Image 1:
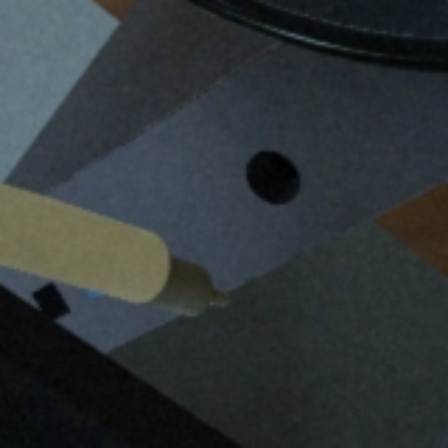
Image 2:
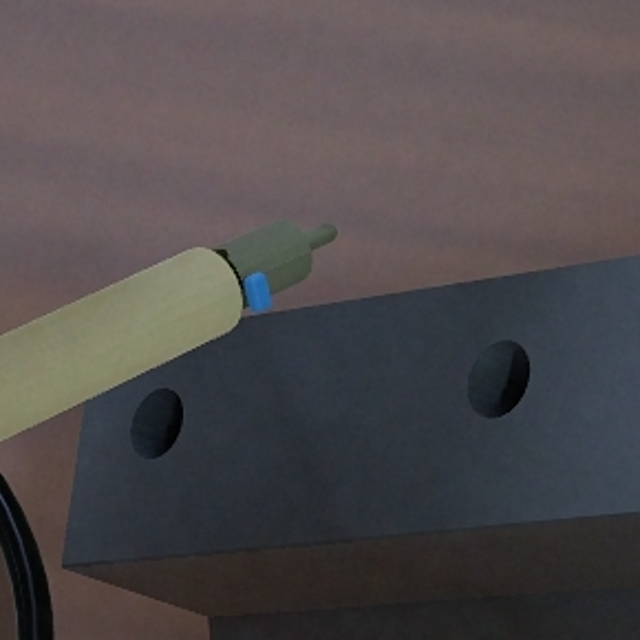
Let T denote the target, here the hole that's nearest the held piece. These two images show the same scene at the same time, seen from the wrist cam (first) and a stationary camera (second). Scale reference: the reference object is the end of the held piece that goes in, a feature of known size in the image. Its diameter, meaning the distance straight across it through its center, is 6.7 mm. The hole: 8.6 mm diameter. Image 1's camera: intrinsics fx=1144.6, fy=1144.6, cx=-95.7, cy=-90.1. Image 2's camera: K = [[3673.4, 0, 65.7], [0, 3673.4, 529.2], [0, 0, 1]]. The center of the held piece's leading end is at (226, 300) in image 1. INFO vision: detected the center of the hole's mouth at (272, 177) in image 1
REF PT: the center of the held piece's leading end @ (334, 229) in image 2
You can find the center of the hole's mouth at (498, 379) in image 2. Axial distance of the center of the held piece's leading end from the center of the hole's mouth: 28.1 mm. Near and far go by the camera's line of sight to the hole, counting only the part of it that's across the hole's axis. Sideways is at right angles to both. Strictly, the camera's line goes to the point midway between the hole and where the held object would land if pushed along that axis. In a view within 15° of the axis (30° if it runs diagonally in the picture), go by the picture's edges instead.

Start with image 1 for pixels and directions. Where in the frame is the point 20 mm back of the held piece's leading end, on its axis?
(124, 269)

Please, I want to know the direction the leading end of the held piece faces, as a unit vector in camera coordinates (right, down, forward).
[0.78, 0.36, 0.50]

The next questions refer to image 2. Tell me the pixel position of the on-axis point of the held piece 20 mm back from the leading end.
(201, 291)

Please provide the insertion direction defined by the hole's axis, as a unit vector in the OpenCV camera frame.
[0.72, 0.25, 0.64]

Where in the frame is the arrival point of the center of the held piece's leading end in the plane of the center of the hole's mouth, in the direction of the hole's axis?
(512, 309)

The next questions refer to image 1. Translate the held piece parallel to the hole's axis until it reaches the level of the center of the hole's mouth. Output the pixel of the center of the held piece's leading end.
(299, 224)

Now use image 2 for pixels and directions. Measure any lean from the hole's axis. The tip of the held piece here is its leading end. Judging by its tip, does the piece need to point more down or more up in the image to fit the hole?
down

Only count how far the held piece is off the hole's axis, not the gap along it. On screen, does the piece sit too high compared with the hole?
Yes

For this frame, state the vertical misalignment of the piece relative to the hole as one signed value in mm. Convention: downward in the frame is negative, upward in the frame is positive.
+7.4 mm

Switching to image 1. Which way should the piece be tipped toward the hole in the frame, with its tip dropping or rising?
rising

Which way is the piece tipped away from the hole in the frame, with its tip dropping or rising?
dropping
